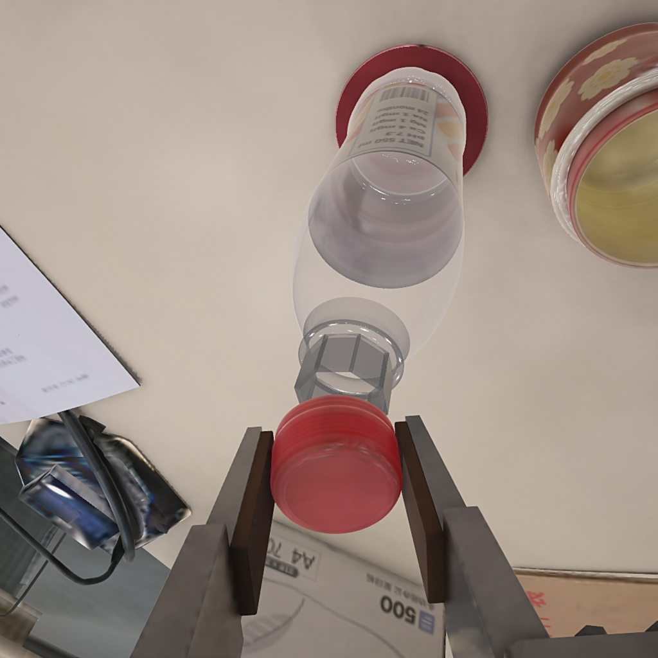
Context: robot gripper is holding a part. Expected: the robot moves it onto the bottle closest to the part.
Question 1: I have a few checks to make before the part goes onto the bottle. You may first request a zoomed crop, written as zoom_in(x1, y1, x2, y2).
zoom_in(230, 310, 440, 520)
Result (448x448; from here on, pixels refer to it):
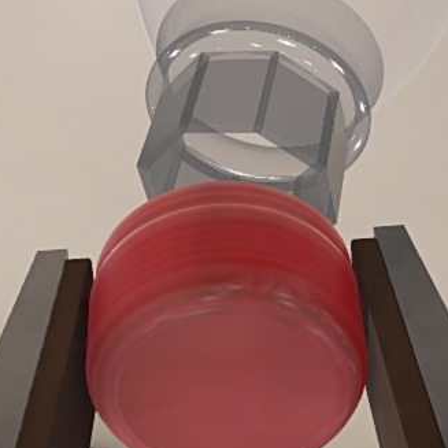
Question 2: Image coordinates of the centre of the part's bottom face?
(223, 282)
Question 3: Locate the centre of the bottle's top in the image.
(236, 194)
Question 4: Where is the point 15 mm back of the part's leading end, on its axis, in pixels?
(227, 373)
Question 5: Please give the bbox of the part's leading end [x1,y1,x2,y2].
[95, 179, 351, 374]
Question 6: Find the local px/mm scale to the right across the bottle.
7.7
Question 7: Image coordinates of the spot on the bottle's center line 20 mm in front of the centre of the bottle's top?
(205, 320)
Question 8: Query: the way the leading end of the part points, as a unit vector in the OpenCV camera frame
[-0.01, -0.49, 0.87]
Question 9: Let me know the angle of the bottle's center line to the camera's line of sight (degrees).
49°
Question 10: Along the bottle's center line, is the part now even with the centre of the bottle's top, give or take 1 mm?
No
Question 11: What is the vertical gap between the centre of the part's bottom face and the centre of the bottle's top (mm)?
12.1 mm
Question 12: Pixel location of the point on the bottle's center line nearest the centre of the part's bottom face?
(218, 267)
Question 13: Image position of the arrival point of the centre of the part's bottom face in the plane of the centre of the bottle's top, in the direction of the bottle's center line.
(241, 208)
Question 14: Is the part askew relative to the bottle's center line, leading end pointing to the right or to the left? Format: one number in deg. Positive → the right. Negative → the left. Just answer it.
-10
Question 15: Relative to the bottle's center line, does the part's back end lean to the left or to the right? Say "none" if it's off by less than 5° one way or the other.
Right
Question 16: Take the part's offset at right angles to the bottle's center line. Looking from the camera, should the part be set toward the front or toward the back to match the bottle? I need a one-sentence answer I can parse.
It should be set toward the front.
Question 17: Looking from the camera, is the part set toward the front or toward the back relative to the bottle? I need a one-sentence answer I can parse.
It is set toward the back.
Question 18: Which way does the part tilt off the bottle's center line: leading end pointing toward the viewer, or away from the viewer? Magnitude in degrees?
Away, 13°
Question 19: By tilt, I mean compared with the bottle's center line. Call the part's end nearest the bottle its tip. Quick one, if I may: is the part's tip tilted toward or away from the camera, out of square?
Away
